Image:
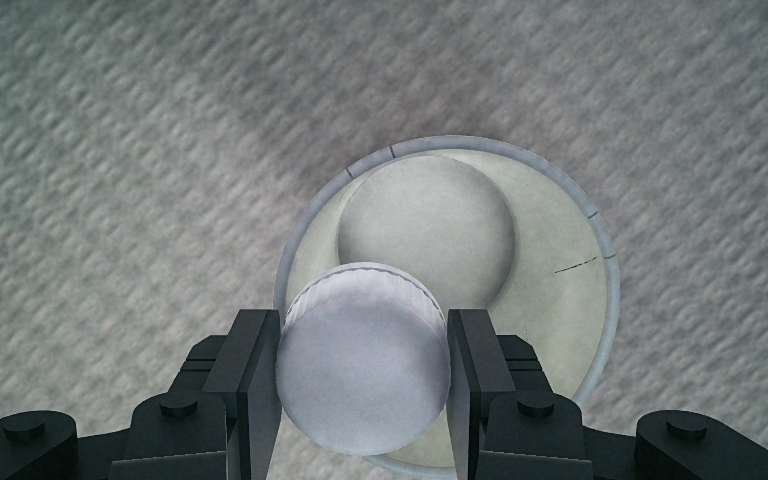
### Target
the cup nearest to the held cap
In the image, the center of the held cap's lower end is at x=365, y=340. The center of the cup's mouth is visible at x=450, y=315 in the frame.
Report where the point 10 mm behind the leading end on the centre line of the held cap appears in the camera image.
x=363, y=360
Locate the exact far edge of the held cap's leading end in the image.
x=376, y=414
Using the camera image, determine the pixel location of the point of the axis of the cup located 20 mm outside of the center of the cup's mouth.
x=460, y=345
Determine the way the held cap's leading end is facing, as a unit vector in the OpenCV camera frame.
[0.00, -0.27, 0.96]
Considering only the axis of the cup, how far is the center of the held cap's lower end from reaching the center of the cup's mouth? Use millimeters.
11 mm
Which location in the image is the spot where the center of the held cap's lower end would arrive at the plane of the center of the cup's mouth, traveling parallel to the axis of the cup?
x=365, y=324
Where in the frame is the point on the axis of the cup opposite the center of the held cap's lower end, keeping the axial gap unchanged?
x=455, y=330
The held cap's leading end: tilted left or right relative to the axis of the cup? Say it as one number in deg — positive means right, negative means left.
1
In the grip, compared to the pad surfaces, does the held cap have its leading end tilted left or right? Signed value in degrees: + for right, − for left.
0
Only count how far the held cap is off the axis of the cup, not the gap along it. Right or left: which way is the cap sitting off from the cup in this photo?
left
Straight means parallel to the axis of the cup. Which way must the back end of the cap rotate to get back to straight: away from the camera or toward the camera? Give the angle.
Toward the camera, 5°
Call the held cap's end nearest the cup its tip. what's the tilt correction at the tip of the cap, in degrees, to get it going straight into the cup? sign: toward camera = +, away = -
-5°
